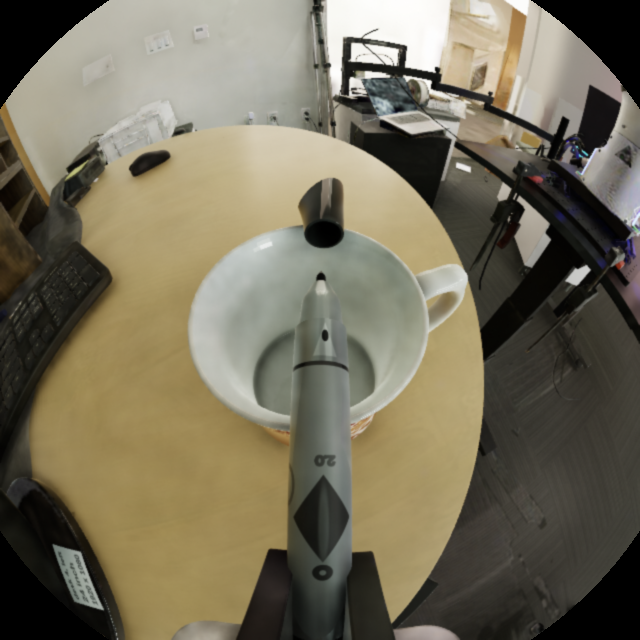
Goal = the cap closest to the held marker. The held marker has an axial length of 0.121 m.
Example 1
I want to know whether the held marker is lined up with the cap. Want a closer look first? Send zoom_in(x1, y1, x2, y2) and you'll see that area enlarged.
zoom_in(240, 200, 430, 390)
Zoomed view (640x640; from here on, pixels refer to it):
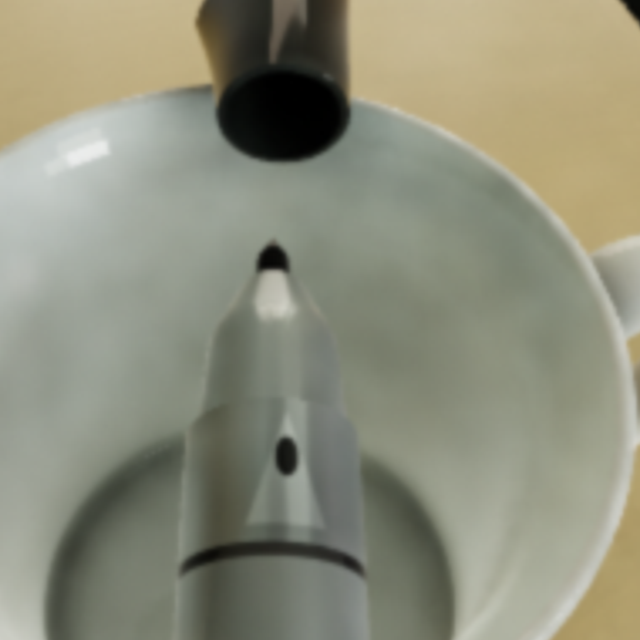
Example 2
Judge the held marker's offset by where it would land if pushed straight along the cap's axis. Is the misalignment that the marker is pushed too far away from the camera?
No
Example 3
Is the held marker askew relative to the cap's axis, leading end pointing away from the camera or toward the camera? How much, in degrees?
0.6 degrees away
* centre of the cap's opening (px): (283, 116)
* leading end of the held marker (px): (273, 237)
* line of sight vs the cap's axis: 40.0 degrees
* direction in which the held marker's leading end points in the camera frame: [0.01, -0.85, 0.53]
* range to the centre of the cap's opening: 10.9 cm
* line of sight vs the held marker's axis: 47.2 degrees
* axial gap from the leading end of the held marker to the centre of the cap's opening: 22.1 mm
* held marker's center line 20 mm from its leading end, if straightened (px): (268, 404)
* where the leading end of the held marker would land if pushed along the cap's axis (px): (277, 101)
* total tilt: 1.2 degrees
